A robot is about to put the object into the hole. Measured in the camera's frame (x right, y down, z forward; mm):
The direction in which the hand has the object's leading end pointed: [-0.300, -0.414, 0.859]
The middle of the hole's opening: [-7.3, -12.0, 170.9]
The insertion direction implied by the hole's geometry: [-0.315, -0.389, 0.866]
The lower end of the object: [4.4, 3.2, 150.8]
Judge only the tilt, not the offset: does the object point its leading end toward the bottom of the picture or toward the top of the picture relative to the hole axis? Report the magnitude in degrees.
Up, 1 degree
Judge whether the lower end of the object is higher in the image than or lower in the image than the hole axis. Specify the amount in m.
Lower, 0.006 m
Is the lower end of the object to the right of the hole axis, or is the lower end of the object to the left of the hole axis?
Right
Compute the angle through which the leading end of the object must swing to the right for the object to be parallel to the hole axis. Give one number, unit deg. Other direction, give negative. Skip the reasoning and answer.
-1
